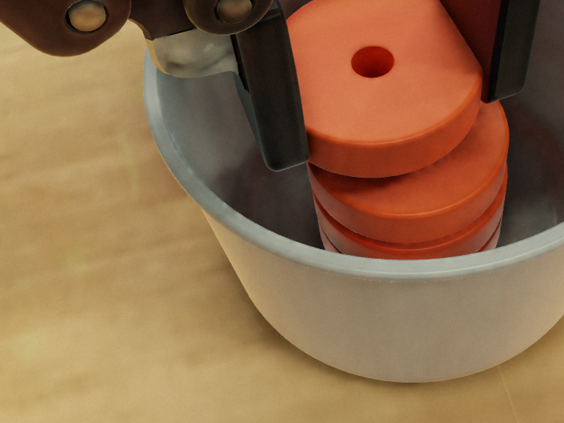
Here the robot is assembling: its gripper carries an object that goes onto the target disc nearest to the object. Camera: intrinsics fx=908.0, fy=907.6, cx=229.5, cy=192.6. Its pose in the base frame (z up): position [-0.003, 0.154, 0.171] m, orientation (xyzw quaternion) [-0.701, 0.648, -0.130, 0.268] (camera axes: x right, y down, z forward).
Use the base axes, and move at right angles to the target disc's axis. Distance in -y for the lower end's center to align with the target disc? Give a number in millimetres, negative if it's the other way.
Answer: 5.5

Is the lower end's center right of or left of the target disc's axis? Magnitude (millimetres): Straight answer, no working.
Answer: 5.3 mm left

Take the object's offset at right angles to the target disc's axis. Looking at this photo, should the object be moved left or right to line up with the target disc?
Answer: It should be moved right.

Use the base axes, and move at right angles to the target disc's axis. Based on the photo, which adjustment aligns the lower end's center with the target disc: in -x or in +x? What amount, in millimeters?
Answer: 2.2 mm -x

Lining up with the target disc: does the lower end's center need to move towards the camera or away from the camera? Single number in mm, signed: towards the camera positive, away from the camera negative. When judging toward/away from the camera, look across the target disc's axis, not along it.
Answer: 2.5

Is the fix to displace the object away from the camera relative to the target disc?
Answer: No

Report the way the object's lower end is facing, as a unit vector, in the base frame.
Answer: [-0.02, 0.01, -1.00]

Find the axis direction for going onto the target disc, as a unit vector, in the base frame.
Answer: [0.00, 0.00, -1.00]

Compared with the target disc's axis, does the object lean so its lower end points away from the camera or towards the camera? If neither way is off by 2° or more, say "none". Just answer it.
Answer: none
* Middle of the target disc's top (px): (403, 130)
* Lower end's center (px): (372, 96)
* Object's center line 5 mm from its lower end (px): (372, 77)
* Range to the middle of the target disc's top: 17.2 cm
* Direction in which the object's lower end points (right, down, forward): [0.15, 0.56, 0.81]
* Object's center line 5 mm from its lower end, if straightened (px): (371, 78)
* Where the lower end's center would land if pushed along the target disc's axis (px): (374, 121)
